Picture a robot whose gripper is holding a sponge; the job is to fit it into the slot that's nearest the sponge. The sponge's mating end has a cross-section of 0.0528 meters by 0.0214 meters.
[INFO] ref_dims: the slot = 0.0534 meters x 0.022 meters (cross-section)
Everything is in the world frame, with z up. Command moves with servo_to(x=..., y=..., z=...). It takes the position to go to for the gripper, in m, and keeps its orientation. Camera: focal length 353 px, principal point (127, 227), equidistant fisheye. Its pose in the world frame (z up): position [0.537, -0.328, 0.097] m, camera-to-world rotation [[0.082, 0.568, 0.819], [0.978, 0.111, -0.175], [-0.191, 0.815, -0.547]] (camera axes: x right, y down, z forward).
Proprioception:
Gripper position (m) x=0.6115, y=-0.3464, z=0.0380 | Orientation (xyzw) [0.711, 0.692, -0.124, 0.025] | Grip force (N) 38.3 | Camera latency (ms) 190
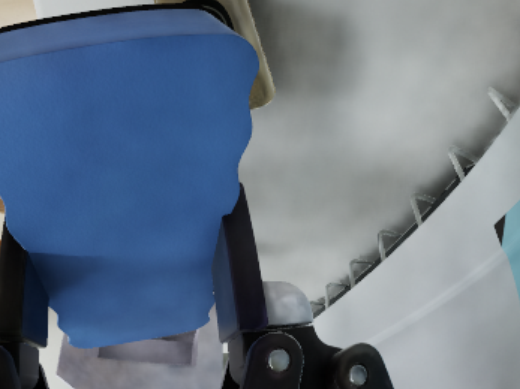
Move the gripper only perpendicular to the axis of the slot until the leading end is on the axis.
servo_to(x=0.6115, y=-0.3462, z=0.0378)

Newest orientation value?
[0.711, 0.692, -0.124, 0.025]

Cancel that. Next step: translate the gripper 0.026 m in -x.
servo_to(x=0.5855, y=-0.3464, z=0.0380)
